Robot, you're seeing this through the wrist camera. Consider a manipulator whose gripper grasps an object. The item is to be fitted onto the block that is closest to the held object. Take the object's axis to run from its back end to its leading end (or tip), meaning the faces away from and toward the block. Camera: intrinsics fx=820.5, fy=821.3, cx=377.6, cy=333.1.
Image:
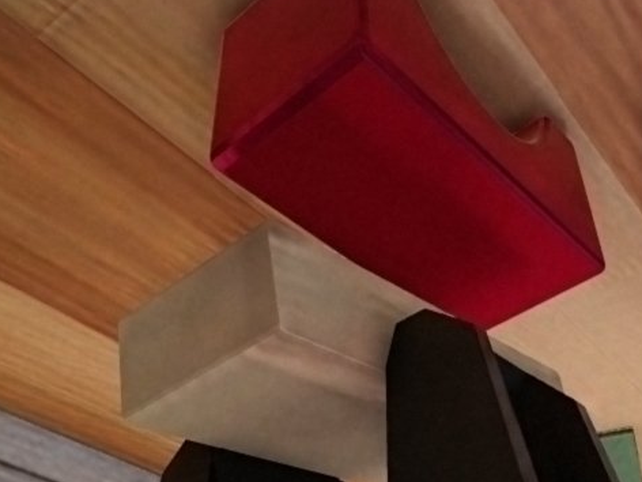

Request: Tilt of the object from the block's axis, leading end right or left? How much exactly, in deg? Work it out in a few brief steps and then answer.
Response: Leading end at (367, 348)
10 mm back along its center line: (376, 417)
If it were straight, that would be at (370, 413)
The difference has a component of 5.5 px right
At about 7.87 px/mm, that's 5.5 / 7.87 = 0.7 mm
Its back end leans asin(0.7 / 10) = 4° that way, so its leading end points left
So: 4° left

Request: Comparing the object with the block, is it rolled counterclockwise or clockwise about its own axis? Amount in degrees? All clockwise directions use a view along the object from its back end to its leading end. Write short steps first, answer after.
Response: Across its leading end, its midline runs from (300, 382) to (443, 309)
Matched to the block, that would run from (300, 383) to (442, 309)
So it's rolled about 0°
So: 0°

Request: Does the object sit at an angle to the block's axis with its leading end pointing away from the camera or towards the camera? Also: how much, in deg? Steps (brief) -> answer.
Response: If it were straight, the object would be seen about 56° from end-on
It's seen about 62° from end-on
Its back end leans 62 - 56 = 6° away from the camera, so its leading end points towards the camera
So: 6° towards

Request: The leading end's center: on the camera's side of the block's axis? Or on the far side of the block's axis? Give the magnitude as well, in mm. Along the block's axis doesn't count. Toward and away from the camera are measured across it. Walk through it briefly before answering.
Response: Leading end at (367, 348), block at (426, 226)
Gap along the axis ≈ 21.7 mm
Pushed straight on, it lands at (361, 227)
Its miss has a component of 4.3 px towards the camera
Scale that way ≈ 4.56 px/mm
Offset = 4.3 / 4.56 = 0.9 mm
So: 0.9 mm to the camera's side

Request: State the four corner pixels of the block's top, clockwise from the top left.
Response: (203, 168), (363, 39), (612, 273), (467, 345)

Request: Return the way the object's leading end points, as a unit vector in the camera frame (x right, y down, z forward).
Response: [-0.12, -0.87, 0.48]
